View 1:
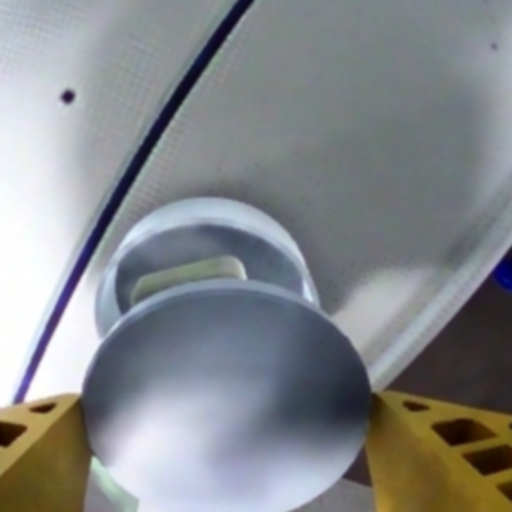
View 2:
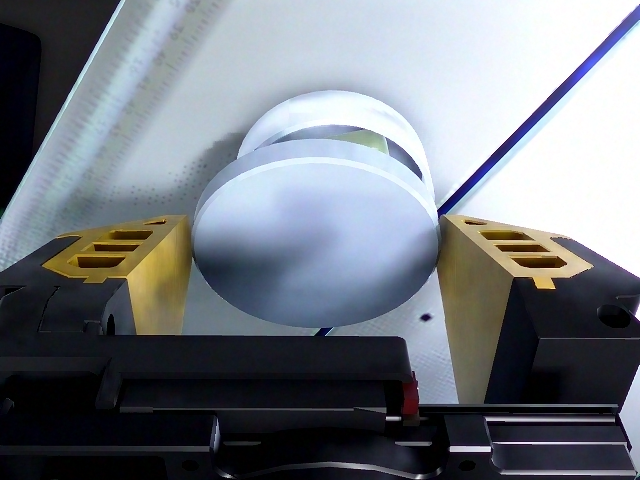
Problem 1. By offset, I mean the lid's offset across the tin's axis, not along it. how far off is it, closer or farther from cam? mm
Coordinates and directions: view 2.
closer, 9.2 mm
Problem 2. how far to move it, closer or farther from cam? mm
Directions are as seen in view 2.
farther, 9.2 mm
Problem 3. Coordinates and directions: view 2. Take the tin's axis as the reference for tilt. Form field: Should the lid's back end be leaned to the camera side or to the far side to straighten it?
The back end should be leaned 10° to the camera side.
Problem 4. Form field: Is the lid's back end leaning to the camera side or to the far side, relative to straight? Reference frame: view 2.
The back end leans 10° to the far side.
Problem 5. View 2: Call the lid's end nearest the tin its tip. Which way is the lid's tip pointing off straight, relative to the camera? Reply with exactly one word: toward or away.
toward
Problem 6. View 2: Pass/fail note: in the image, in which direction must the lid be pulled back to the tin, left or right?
Right
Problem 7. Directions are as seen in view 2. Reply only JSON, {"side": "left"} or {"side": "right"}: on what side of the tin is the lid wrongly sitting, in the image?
{"side": "left"}
